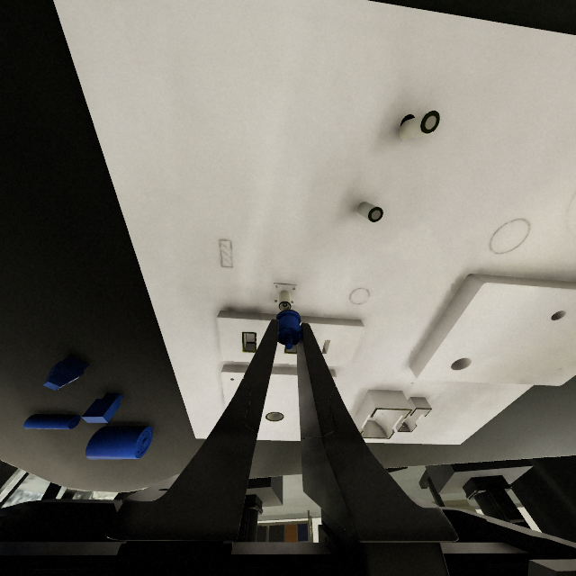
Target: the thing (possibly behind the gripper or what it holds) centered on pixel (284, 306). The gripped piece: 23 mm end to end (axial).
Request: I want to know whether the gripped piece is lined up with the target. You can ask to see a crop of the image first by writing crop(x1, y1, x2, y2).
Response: crop(240, 260, 340, 360)
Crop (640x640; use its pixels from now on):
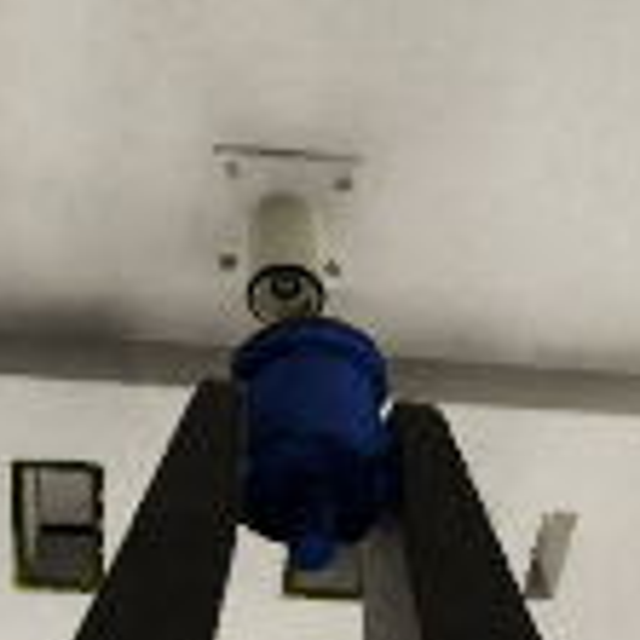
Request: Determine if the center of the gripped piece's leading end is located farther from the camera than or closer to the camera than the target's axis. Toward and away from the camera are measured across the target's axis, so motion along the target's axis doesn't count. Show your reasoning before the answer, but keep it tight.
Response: Leading end at (307, 373), target at (285, 299)
Gap along the axis ≈ 16.1 mm
Pushed straight on, it lands at (304, 273)
Its miss has a component of 24.9 px closer to the camera
Scale that way ≈ 7.67 px/mm
Offset = 24.9 / 7.67 = 3.2 mm
Answer: Closer
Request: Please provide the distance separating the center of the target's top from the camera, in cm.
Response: 13.4 cm
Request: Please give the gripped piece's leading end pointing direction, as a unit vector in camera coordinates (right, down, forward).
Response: [-0.02, -0.51, 0.86]
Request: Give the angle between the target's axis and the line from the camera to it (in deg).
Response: 37 degrees
